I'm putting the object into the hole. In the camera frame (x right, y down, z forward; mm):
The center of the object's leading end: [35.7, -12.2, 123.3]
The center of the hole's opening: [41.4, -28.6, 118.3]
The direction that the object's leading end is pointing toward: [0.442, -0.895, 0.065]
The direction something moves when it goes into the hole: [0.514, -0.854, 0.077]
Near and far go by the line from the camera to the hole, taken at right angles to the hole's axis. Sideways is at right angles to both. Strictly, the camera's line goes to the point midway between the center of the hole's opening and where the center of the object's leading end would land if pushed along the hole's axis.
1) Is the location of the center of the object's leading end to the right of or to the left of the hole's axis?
right

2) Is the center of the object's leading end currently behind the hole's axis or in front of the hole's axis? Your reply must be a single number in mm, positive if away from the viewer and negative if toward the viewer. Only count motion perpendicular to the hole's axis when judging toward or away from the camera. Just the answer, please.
+6.8

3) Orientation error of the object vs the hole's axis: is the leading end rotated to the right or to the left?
left

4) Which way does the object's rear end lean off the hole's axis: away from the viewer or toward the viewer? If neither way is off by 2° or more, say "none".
none
